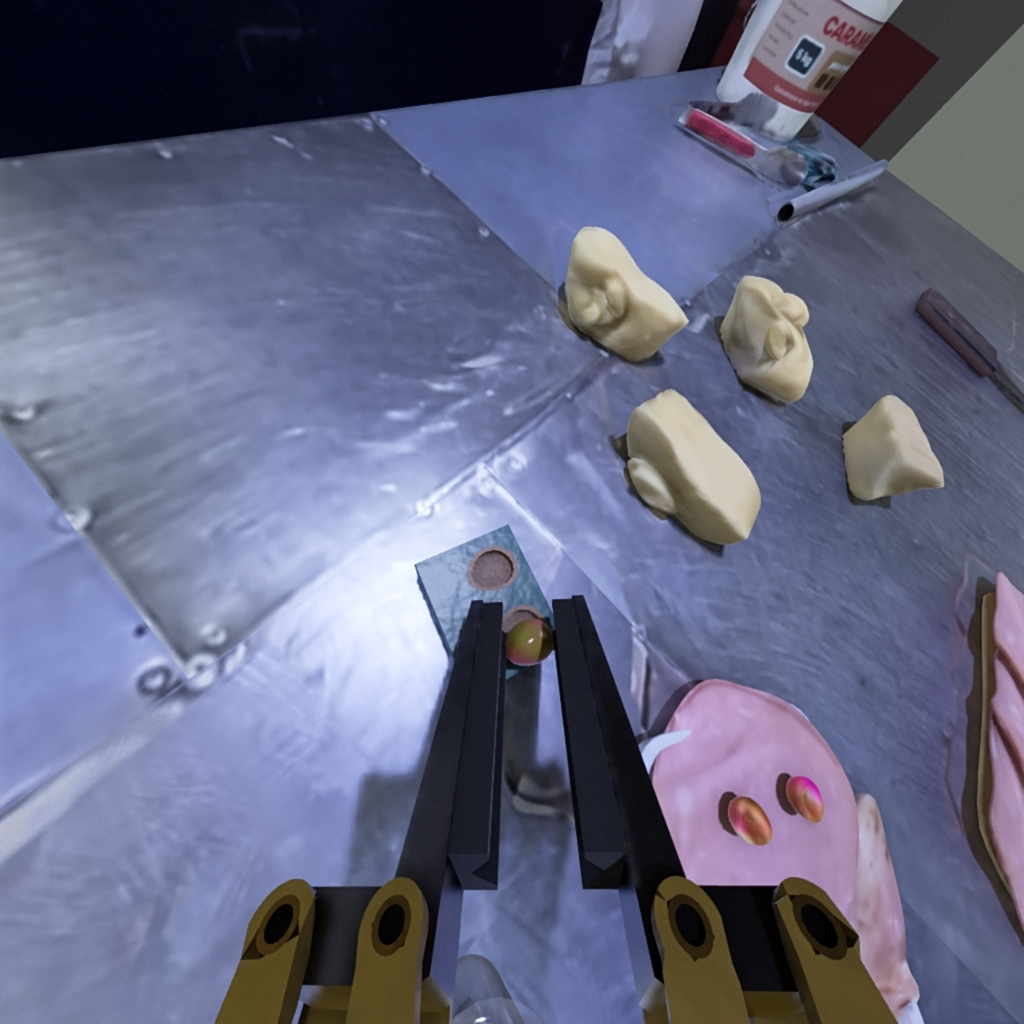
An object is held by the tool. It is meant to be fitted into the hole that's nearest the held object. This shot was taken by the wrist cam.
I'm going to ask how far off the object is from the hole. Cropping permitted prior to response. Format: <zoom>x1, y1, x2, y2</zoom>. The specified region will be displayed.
<zoom>460, 590, 590, 720</zoom>
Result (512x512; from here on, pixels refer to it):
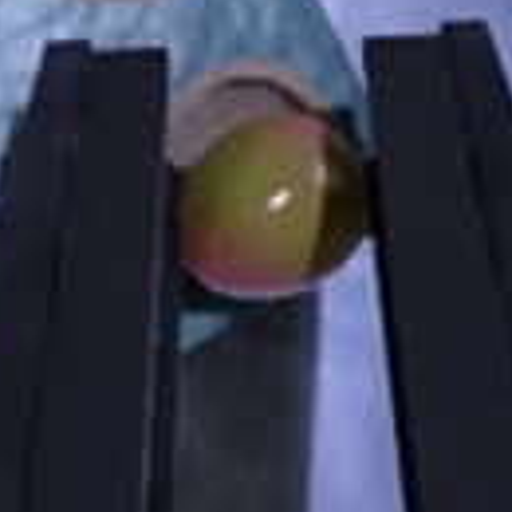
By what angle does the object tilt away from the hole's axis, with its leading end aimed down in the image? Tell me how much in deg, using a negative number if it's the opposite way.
13
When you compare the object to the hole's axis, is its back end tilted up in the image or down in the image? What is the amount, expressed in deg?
up, 13°
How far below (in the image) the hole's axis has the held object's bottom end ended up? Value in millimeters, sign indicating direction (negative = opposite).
4.5
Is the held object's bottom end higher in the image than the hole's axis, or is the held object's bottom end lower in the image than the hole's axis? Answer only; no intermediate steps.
lower
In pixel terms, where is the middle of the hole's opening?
(243, 162)
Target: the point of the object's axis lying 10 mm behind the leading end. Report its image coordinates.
(292, 191)
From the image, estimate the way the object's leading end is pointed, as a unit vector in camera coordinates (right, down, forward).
[-0.19, 0.54, 0.82]
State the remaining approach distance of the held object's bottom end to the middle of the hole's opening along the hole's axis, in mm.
Can't tell exactly when looking along the axis: roughly 16 to 34 mm. A side view would help.
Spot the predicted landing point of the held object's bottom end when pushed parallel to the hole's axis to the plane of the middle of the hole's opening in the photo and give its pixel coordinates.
(209, 203)
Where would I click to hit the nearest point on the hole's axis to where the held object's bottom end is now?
(306, 164)
